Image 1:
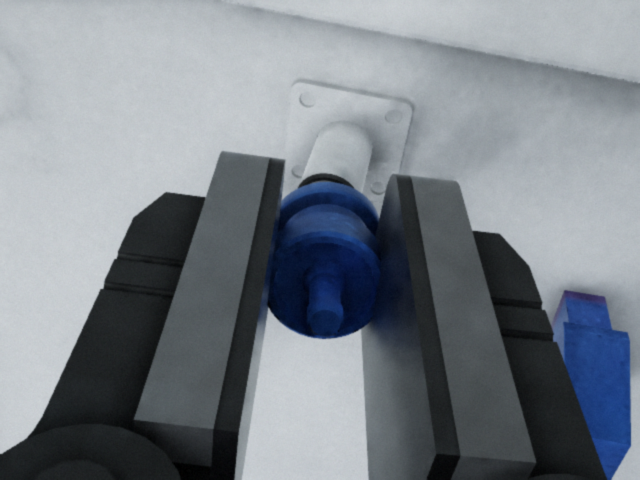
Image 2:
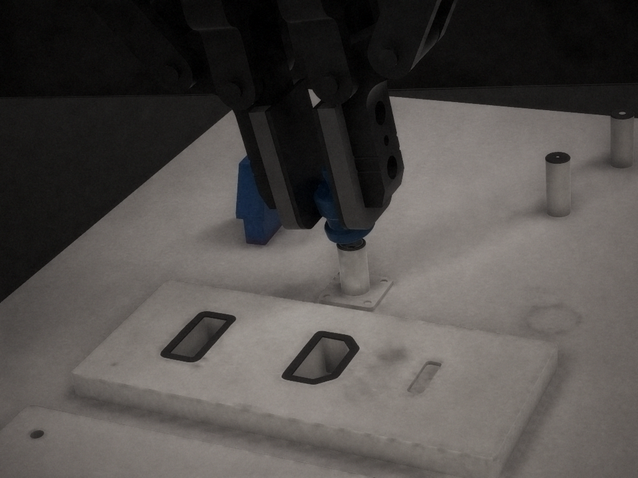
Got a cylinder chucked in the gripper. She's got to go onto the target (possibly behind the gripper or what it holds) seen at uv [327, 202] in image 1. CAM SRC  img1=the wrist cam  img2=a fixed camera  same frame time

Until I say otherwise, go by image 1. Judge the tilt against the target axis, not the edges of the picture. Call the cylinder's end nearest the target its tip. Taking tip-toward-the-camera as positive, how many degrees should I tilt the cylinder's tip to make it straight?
15 degrees
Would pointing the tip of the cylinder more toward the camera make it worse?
No
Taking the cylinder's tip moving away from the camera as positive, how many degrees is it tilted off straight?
15°
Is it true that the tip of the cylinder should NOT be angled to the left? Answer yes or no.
yes
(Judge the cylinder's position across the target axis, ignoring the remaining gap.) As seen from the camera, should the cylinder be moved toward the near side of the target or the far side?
near
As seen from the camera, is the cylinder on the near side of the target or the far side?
far
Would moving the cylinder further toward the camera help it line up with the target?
Yes
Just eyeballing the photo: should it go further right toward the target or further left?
It should go further left.
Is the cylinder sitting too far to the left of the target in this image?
No
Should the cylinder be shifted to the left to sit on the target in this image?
Yes
